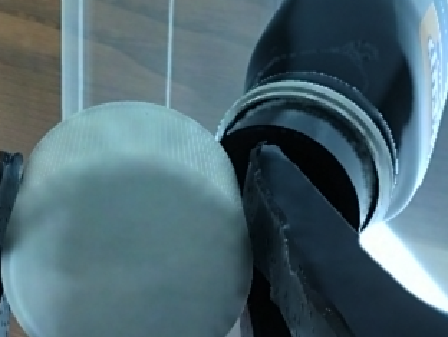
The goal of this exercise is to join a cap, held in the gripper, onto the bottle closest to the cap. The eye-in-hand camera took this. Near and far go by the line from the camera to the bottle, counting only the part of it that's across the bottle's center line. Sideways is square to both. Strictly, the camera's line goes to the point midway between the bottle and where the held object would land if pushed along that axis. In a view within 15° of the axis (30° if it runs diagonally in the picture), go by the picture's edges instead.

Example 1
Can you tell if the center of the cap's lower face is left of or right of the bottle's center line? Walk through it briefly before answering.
Leading end at [129, 204], bottle at [274, 204]
Gap along the axis ≈ 18.0 mm
Pushed straight on, it lands at [184, 152]
Its miss has a component of 102.5 px left
Scale that way ≈ 6.81 px/mm
Offset = 102.5 / 6.81 = 15.1 mm
So: left
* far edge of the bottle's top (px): [229, 253]
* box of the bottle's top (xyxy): [198, 126, 360, 280]
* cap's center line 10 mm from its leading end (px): [127, 247]
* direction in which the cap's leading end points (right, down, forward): [0.00, -0.23, 0.97]
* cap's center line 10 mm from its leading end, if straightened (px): [89, 241]
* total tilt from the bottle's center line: 27°
